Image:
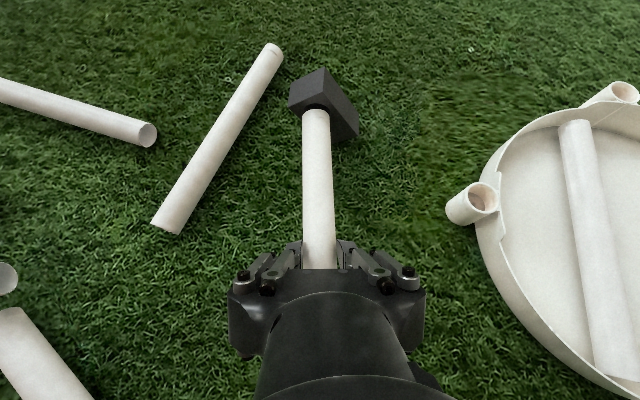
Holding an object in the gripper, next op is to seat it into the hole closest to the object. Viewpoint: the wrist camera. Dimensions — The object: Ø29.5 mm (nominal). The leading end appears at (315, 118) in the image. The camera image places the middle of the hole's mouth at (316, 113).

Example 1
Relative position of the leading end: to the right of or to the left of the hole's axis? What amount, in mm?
left, 0.6 mm
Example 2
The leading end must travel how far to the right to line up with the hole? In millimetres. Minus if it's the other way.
0.6
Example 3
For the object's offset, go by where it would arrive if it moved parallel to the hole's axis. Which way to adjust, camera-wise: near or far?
Near.
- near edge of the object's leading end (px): (316, 108)
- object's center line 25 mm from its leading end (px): (316, 137)
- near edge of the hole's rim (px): (317, 103)
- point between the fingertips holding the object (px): (319, 241)
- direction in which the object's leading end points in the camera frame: [-0.03, -0.93, 0.36]
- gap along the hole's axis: 4.2 mm
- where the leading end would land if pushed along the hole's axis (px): (316, 114)
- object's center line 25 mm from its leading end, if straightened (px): (314, 137)
